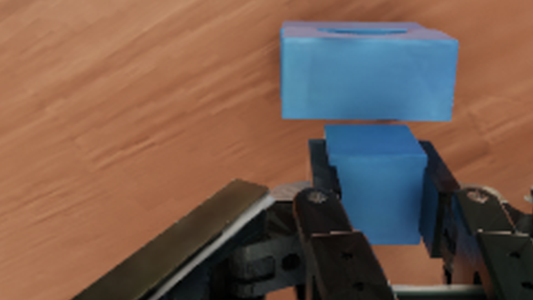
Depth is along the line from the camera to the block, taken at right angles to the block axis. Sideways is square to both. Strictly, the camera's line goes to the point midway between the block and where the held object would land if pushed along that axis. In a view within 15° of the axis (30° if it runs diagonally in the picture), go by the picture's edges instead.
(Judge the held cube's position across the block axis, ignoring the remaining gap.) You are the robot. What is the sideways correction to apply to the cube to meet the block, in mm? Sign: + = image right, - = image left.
+12 mm
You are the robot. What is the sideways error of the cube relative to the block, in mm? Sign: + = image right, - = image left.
-12 mm
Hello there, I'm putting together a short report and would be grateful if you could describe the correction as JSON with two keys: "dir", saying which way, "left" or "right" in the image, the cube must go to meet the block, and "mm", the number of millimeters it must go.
{"dir": "right", "mm": 12}
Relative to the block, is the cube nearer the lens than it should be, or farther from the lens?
Farther
